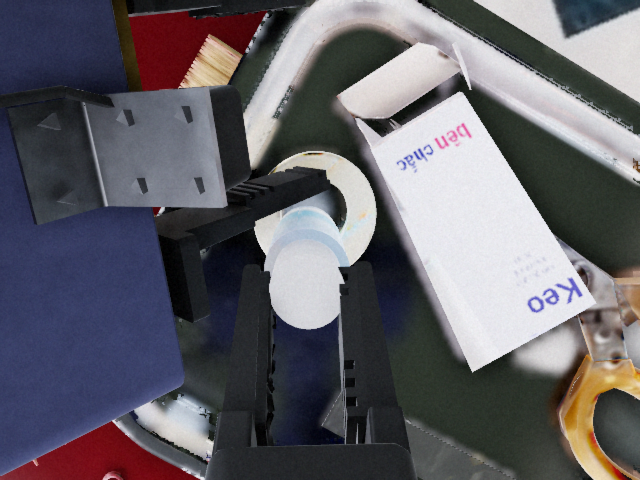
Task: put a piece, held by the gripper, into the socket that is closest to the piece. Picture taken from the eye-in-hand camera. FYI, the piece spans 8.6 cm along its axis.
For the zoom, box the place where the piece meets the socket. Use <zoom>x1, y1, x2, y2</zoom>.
<zoom>240, 150, 400, 310</zoom>
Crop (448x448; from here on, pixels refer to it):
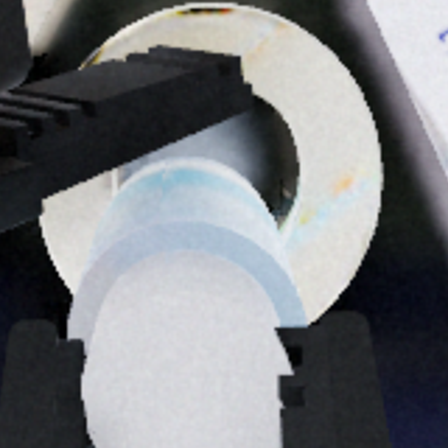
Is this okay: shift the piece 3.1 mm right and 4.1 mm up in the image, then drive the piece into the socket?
Yes. It's already straight, so go ahead.
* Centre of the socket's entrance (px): (209, 184)
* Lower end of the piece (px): (188, 242)
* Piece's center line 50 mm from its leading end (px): (187, 314)
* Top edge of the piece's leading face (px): (188, 155)
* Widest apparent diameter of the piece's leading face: 175 px
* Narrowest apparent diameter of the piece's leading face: 168 px
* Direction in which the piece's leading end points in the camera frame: [-0.02, -0.14, 0.99]
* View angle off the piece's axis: 8 degrees
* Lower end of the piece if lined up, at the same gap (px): (213, 208)
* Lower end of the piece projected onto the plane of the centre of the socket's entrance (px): (186, 214)
